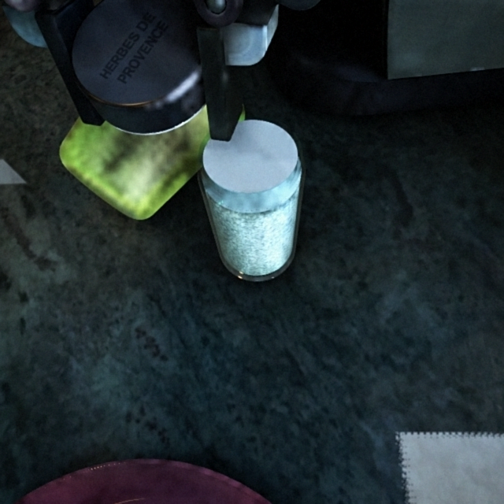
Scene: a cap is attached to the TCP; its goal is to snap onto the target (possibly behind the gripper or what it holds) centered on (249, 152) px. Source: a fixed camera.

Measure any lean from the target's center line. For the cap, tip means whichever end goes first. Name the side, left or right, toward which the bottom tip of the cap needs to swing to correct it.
left
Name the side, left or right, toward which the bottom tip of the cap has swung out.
right
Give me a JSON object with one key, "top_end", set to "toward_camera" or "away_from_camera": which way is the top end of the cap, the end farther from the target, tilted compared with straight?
{"top_end": "toward_camera"}
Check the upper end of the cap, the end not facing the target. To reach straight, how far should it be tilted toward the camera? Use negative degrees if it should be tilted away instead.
-11.5°
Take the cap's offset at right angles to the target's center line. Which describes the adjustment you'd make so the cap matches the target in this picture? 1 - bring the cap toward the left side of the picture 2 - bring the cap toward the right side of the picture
2
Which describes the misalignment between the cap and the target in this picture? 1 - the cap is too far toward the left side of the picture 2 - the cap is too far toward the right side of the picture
1
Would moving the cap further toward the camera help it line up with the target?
Yes
